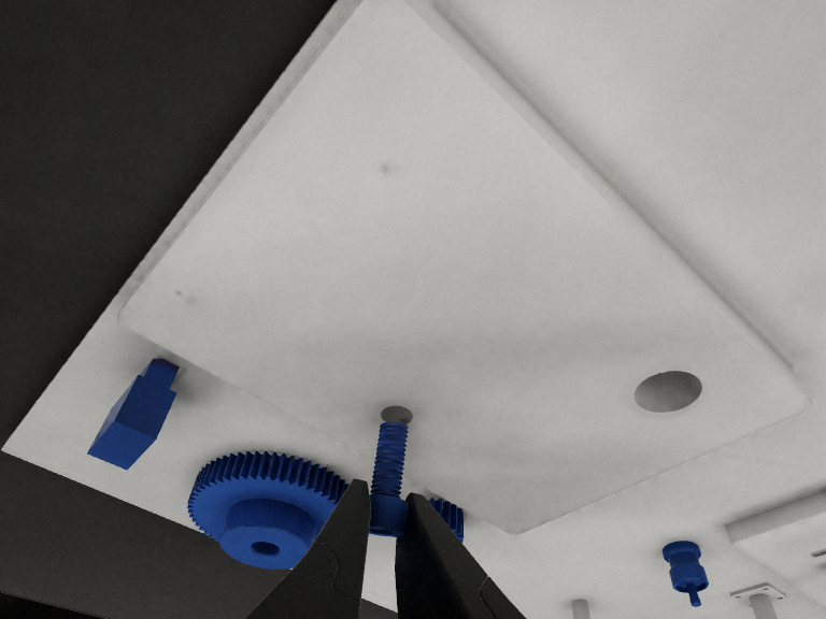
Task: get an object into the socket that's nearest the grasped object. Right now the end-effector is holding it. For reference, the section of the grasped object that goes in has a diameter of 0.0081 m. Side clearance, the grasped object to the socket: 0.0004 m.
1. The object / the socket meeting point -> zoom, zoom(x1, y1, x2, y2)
zoom(340, 380, 520, 560)
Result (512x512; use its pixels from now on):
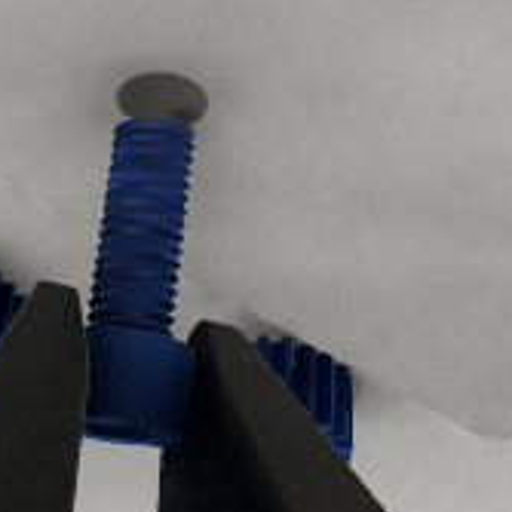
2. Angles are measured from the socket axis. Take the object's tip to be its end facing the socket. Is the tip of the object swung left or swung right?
It's swung right.
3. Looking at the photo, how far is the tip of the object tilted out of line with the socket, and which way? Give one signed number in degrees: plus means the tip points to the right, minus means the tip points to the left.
2°
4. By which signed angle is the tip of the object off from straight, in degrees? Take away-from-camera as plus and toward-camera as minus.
-18°
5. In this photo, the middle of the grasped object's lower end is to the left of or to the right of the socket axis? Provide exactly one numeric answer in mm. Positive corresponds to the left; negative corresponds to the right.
0.4
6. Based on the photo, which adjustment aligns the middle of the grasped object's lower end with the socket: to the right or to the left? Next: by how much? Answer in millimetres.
right, 0.4 mm
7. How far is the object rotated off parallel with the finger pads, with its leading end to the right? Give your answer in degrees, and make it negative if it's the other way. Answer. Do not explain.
-3
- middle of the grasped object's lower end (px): (155,132)
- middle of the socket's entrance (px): (162,102)
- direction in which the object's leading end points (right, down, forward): [0.11, -0.86, 0.50]
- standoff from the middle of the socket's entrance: 3.6 mm
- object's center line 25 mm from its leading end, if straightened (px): (132,366)
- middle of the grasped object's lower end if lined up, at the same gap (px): (159,131)
